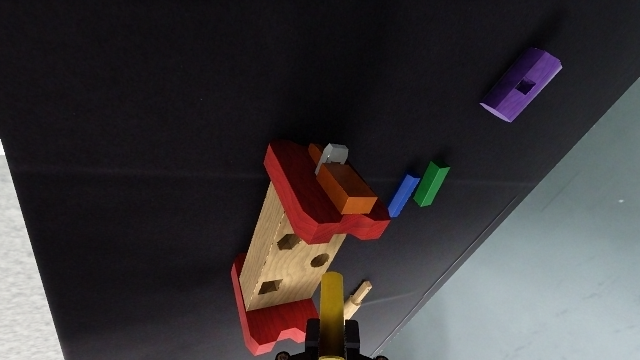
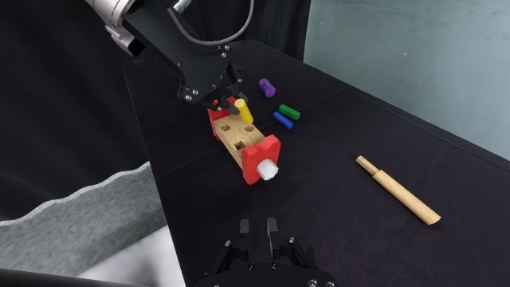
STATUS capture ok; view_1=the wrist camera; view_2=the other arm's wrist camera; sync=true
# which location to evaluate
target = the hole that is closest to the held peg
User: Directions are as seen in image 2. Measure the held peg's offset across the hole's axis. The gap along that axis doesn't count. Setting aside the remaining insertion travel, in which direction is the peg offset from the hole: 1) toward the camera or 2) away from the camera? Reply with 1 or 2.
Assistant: 2

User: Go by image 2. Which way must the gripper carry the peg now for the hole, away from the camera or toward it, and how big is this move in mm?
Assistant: Toward the camera, 3.1 mm.

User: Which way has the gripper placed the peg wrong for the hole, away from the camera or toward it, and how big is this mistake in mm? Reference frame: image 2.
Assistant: Away from the camera, 3.1 mm.

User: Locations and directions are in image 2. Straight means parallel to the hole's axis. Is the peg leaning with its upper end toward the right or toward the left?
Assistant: Its upper end is leaning toward the left.

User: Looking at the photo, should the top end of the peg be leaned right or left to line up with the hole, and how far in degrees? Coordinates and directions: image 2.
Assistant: Right, 14°

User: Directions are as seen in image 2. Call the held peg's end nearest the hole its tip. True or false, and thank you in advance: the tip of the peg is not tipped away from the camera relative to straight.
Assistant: False

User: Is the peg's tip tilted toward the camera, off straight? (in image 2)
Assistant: No.
